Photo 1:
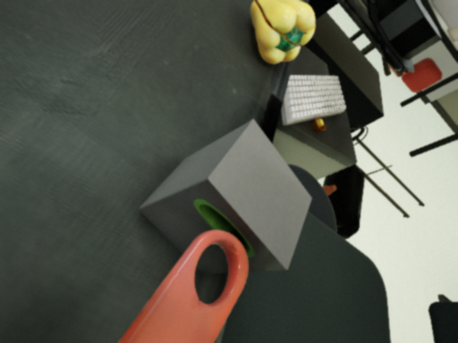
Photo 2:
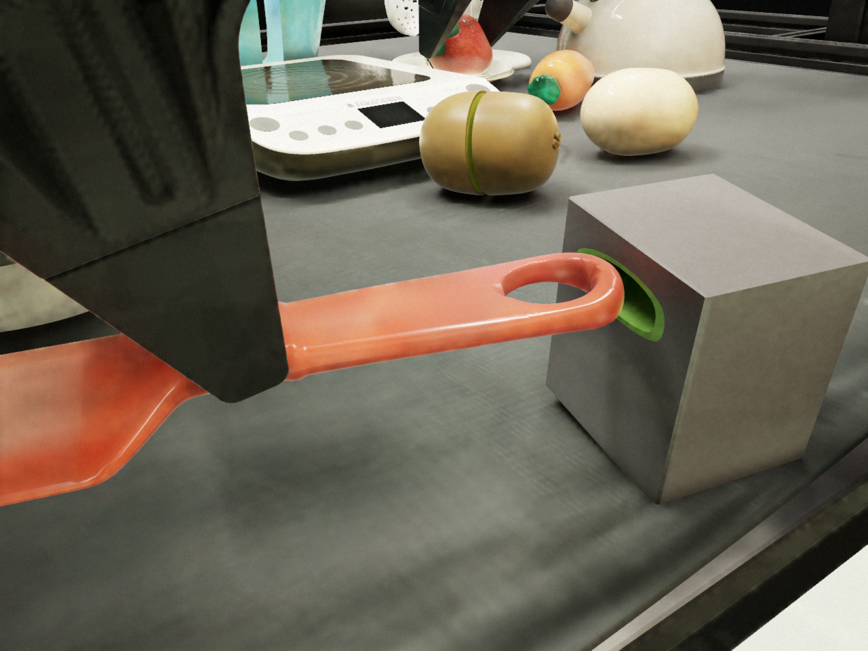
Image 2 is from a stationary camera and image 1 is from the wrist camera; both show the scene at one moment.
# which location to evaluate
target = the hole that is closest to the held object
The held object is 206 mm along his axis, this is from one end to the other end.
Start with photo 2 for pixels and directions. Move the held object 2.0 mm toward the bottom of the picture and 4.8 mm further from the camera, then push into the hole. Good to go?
Yes. It's already straight, so go ahead.
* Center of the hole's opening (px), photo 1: (225, 229)
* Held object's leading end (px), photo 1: (233, 240)
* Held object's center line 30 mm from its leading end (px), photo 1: (187, 321)
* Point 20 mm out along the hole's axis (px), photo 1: (197, 275)
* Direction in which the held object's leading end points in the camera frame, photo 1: [0.45, -0.59, 0.67]
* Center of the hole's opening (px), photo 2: (616, 289)
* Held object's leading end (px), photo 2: (613, 280)
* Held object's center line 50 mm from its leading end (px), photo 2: (372, 326)
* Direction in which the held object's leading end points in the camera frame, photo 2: [0.93, -0.18, 0.32]
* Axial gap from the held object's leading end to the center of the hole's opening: 3.3 mm
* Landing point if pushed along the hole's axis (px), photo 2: (627, 277)
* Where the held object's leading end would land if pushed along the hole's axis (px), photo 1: (237, 232)
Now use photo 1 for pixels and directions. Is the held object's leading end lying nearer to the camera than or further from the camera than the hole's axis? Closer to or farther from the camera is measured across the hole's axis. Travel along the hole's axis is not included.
Nearer
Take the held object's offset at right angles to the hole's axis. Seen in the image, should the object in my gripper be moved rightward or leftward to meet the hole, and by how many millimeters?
Leftward, 4.6 mm
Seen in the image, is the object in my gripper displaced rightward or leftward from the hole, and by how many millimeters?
Rightward, 4.6 mm
